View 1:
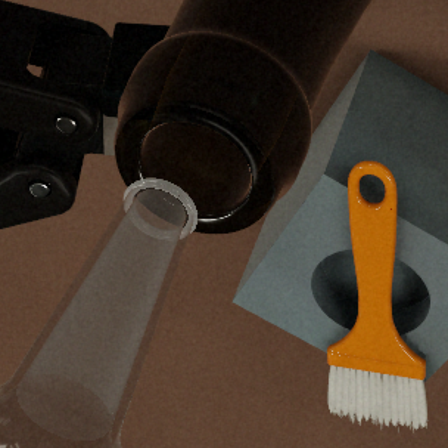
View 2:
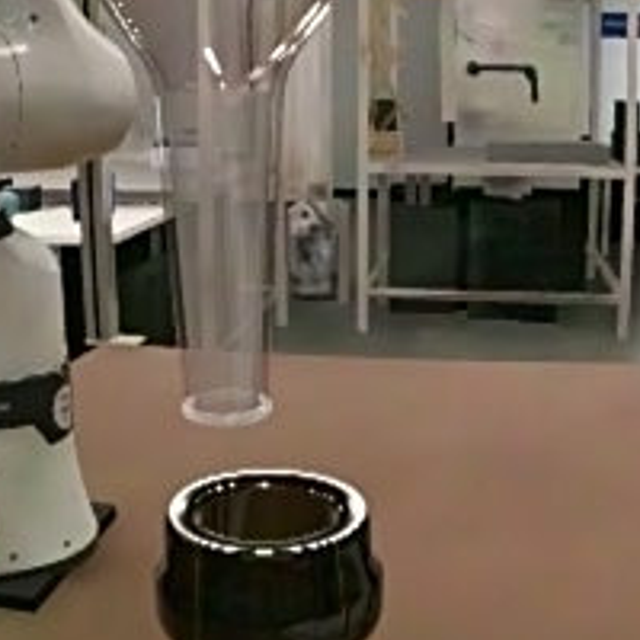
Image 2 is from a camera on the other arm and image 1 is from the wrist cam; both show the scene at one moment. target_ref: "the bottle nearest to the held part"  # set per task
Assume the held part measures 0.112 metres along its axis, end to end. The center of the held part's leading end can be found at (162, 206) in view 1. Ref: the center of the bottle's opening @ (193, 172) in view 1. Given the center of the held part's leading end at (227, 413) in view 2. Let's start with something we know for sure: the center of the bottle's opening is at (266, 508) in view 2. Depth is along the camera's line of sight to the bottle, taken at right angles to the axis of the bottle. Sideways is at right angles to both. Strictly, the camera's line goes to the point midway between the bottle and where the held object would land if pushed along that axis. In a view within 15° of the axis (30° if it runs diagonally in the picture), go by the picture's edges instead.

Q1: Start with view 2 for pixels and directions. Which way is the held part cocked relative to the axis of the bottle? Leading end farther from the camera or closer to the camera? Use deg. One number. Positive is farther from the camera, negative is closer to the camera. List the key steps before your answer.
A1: If it were straight, the held part would be seen about 71° from end-on
It's seen about 71° from end-on
Its back end leans 71 - 71 = 0°
=> 0
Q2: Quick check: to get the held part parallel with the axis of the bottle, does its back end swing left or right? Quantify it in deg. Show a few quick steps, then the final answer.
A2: Leading end at (227, 413)
50 mm back along its center line: (217, 34)
If it were straight, that would be at (220, 34)
The difference has a component of 2.8 px left
At about 7.85 px/mm, that's 2.8 / 7.85 = 0.4 mm
Its back end leans asin(0.4 / 50) = 0° that way
=> 0°
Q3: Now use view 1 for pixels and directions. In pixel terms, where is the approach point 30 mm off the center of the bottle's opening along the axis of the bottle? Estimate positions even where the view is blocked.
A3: (134, 297)
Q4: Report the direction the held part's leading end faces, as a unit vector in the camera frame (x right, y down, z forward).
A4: [0.26, -0.74, 0.62]
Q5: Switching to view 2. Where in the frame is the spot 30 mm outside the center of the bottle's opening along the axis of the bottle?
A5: (261, 298)
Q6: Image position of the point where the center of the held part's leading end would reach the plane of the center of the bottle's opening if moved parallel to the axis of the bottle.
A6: (231, 510)
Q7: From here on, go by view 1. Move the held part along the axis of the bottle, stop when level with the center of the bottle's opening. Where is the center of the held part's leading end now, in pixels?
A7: (189, 148)
